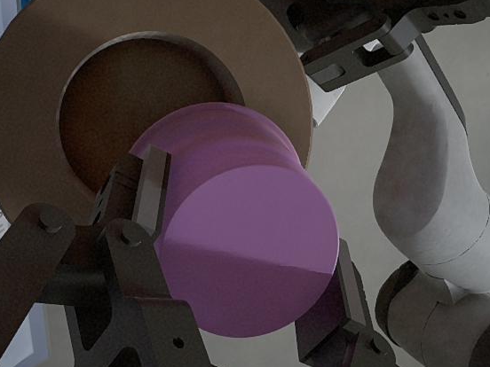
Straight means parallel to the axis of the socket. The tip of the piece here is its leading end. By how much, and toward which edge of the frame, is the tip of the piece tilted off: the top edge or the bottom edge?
8° toward the top edge
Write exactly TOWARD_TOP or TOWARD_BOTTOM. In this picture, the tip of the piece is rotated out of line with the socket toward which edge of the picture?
TOWARD_TOP
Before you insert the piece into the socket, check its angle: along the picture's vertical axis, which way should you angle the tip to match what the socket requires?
Down
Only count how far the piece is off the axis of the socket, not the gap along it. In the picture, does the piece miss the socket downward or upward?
It misses downward in the picture.
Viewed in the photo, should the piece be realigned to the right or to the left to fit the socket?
Left
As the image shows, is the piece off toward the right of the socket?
Yes
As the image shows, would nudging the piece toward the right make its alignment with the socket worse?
Yes
